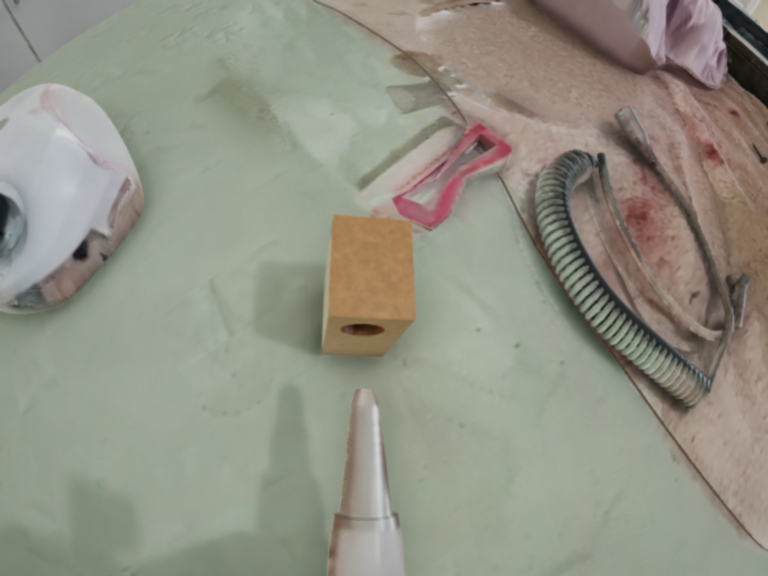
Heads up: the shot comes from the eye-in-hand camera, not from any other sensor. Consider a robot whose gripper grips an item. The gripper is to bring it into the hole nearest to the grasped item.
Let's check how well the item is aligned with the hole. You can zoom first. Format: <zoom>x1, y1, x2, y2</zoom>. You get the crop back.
<zoom>240, 210, 560, 530</zoom>
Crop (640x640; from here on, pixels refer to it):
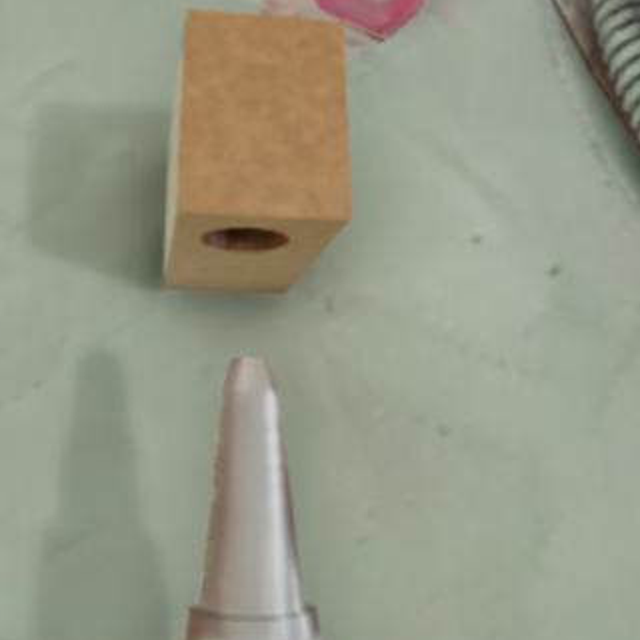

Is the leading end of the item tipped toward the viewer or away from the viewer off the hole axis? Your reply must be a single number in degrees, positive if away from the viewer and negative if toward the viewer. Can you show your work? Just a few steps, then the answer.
If it were straight, the item would be seen about 83° from end-on
It's seen about 83° from end-on
Its back end leans 83 - 83 = 0°
=> 0

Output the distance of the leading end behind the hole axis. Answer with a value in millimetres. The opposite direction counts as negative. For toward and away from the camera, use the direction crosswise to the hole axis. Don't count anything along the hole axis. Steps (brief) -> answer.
Leading end at (249, 359), hole at (244, 240)
Gap along the axis ≈ 18.2 mm
Pushed straight in, it lands at (249, 235)
Its miss has a component of 5.3 px toward the viewer
Scale that way ≈ 1.9 px/mm
Offset = 5.3 / 1.9 = 2.8 mm
=> -2.8
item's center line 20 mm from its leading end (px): (249, 501)
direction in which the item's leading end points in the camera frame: [-0.01, -0.93, 0.37]
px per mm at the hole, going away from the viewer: 1.9
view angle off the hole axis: 74°
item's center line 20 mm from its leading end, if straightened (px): (249, 501)
